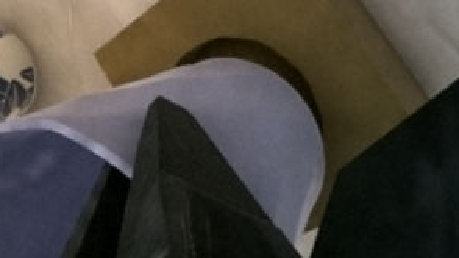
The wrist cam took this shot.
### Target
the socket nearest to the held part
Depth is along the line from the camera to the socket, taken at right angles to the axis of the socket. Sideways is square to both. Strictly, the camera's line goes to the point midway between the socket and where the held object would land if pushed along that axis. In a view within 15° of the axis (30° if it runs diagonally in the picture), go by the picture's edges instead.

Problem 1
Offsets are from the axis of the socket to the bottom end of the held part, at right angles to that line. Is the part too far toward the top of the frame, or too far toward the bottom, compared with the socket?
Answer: Too far toward the bottom
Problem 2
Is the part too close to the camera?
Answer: Yes.
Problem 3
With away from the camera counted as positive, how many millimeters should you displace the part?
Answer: 3.5 mm
